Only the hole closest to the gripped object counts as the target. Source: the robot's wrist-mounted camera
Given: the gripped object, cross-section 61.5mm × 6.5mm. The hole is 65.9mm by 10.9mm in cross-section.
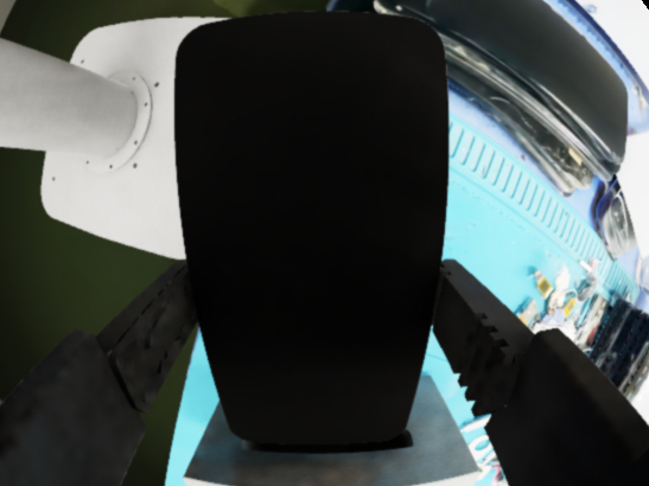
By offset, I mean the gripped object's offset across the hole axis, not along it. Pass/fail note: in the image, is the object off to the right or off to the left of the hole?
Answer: Off to the left

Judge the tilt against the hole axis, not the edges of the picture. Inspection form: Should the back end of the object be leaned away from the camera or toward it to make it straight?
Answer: The back end should be leaned 6° away from the camera.

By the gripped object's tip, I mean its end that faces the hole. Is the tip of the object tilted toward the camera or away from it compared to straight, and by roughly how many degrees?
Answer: Away from the camera, 6°

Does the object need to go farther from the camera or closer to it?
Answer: Farther from the camera, by 3.7 mm.
